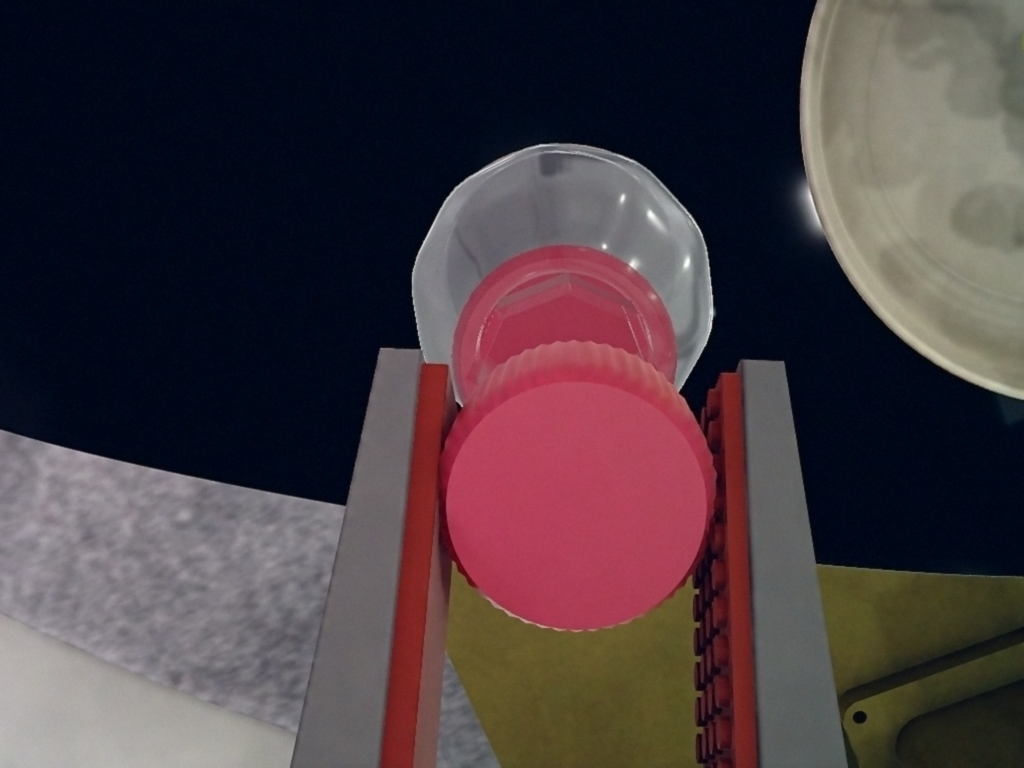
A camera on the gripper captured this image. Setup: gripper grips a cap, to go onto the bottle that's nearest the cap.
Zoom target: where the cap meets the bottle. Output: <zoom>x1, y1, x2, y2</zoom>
<zoom>400, 158, 1010, 768</zoom>
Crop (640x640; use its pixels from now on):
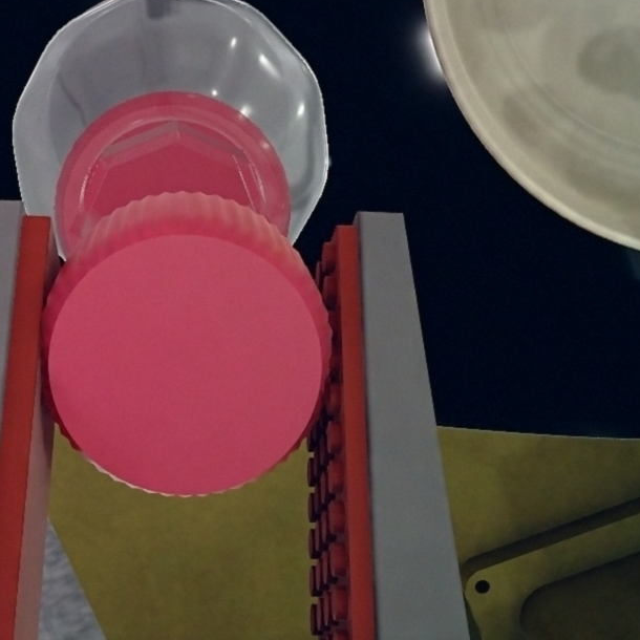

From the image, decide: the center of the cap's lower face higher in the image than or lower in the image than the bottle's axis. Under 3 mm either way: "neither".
lower

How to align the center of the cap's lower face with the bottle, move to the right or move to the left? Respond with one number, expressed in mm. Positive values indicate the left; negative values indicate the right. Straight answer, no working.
1.2

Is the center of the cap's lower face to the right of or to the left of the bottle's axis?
right

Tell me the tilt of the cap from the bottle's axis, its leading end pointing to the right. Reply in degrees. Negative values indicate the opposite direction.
1

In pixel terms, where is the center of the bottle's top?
(172, 234)

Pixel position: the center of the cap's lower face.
(183, 322)

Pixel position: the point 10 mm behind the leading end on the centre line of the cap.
(183, 349)

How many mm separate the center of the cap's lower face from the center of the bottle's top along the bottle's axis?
Unclear when looking along the axis: roughly 1 to 15 mm. A look from the side would settle it.

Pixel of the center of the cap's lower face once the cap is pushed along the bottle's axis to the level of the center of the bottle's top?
(182, 301)

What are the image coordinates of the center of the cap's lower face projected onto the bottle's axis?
(173, 251)

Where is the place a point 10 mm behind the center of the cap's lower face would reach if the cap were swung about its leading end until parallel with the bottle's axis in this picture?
(185, 349)
